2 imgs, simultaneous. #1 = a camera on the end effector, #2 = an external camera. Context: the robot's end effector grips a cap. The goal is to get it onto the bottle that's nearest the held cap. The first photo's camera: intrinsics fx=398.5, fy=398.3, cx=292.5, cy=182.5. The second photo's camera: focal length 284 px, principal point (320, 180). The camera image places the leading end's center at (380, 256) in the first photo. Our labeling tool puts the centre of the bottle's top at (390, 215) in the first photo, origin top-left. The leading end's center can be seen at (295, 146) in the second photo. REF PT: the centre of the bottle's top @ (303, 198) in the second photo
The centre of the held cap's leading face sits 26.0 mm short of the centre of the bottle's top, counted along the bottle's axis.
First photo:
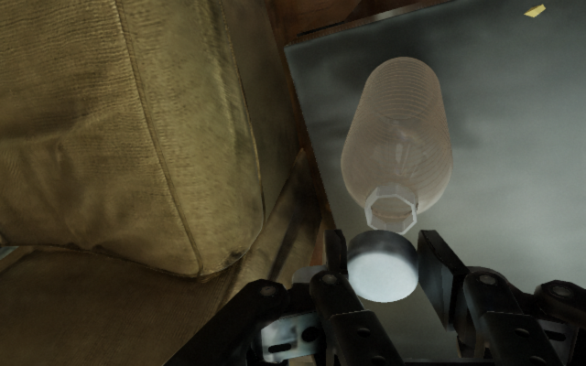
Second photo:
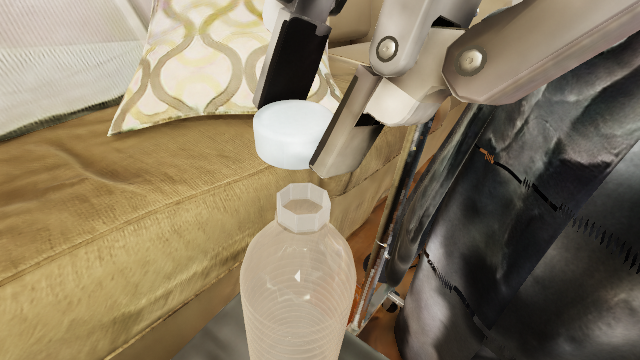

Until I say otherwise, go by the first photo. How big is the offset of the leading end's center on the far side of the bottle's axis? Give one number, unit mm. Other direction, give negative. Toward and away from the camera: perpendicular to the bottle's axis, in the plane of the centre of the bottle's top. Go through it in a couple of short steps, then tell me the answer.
The first photo: leading end at (380, 256), bottle at (390, 215)
The second photo: leading end at (295, 146), bottle at (303, 198)
Let g be the gap along the axis, d the offset away from the first photo's camera, and s the offset to the right in the first photo
s ≈ -2.8 mm
In the first photo it looks 17.5 mm out along the axis: 0.56 g + 0.83 d + 0.01 s = 17.5
In the second photo it looks 19.6 mm out along the axis: 0.76 g - 0.44 d - 0.47 s = 19.6
Solving: g = 26.1 mm, d = 3.5 mm
So: 3.5
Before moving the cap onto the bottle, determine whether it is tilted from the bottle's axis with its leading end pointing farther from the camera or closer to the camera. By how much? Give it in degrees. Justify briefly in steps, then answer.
If it were straight, the cap would be seen about 40° from end-on
It's seen about 44° from end-on
Its tail end leans 44 - 40 = 4° farther from the camera, so its leading end points closer to the camera
So: closer, 4°
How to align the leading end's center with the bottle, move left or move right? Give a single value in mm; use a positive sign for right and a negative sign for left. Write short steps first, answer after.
Leading end at (380, 256), bottle at (390, 215)
Gap along the axis ≈ 26.0 mm
Pushed straight on, it lands at (383, 221)
Its miss has a component of 6.0 px left
Scale that way ≈ 2.16 px/mm
Offset = 6.0 / 2.16 = 2.8 mm
So: 2.8
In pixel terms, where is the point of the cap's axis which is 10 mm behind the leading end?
(379, 273)
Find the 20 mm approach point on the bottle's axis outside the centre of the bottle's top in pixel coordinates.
(388, 241)
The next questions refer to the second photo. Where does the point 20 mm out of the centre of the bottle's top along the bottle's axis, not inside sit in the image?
(306, 160)
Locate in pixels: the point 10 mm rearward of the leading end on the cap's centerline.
(295, 123)
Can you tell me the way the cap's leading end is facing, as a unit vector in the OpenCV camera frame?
[-0.04, 0.77, 0.64]
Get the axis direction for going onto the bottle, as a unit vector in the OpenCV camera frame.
[-0.09, 0.80, 0.59]
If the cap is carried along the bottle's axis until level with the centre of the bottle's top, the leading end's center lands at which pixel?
(293, 198)
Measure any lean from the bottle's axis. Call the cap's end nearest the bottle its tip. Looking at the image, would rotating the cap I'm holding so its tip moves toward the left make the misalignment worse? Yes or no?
No
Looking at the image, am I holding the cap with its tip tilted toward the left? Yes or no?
No
